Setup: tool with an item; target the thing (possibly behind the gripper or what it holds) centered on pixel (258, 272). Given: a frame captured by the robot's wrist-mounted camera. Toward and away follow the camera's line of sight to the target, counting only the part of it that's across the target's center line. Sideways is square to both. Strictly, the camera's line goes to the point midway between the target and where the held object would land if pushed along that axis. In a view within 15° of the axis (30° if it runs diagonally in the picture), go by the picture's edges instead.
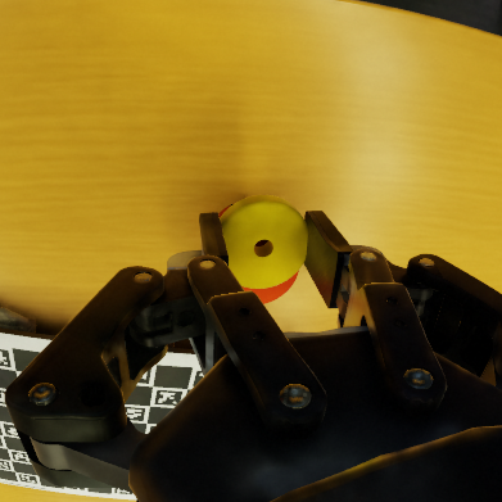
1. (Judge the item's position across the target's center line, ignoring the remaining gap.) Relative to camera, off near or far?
Near
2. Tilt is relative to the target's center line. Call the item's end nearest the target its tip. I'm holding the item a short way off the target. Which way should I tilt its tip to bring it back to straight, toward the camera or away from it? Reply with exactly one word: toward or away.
toward
